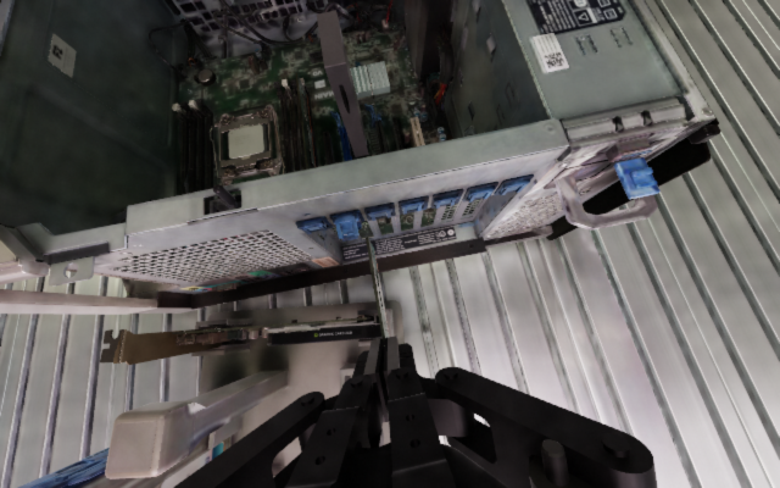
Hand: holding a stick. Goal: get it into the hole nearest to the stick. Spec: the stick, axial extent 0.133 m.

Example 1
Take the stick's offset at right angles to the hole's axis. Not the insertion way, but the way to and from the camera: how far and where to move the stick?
19.3 mm farther from the camera
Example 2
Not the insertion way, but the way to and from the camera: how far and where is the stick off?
19.3 mm too close to the camera
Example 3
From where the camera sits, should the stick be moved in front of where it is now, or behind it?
behind
